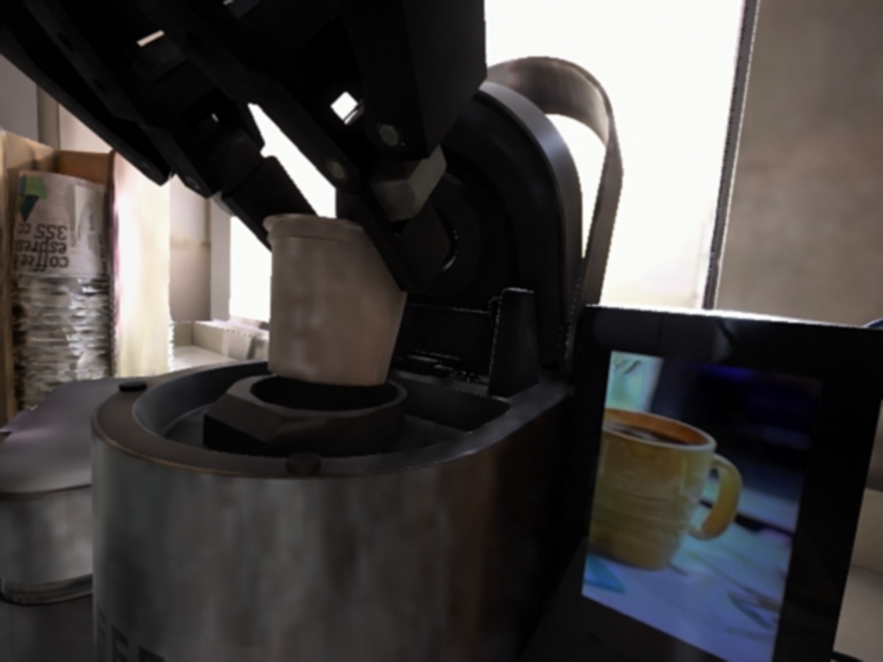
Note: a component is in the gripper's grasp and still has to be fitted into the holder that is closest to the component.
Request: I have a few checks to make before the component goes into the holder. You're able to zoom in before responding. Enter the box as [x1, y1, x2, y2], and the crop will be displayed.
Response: [130, 140, 460, 470]
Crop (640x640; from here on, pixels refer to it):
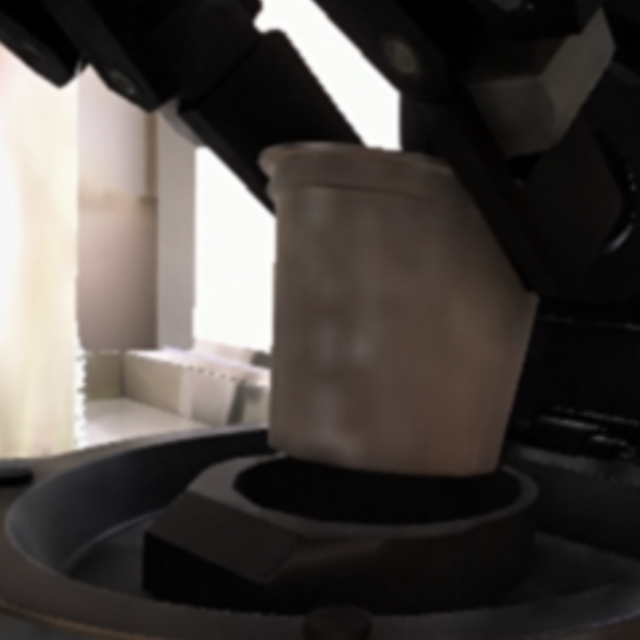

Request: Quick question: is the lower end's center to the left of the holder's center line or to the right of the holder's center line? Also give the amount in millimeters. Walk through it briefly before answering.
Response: Lower end at (386, 458), holder at (384, 483)
Gap along the axis ≈ 4.1 mm
Pushed straight in, it lands at (385, 482)
Its miss has a component of 0.3 px right
Scale that way ≈ 6.25 px/mm
Offset = 0.3 / 6.25 = 0.0 mm
So: 0.0 mm

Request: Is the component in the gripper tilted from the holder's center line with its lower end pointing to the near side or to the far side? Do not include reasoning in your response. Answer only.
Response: Near side

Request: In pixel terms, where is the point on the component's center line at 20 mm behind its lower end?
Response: (403, 338)

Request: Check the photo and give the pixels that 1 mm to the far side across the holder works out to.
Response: 1.6

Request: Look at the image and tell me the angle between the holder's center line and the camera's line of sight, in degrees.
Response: 75

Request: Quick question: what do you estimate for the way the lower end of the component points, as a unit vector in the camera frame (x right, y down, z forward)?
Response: [-0.14, 0.99, -0.02]

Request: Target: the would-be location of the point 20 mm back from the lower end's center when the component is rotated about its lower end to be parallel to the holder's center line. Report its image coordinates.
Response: (391, 338)

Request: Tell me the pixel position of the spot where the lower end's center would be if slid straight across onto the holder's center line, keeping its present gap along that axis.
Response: (385, 459)
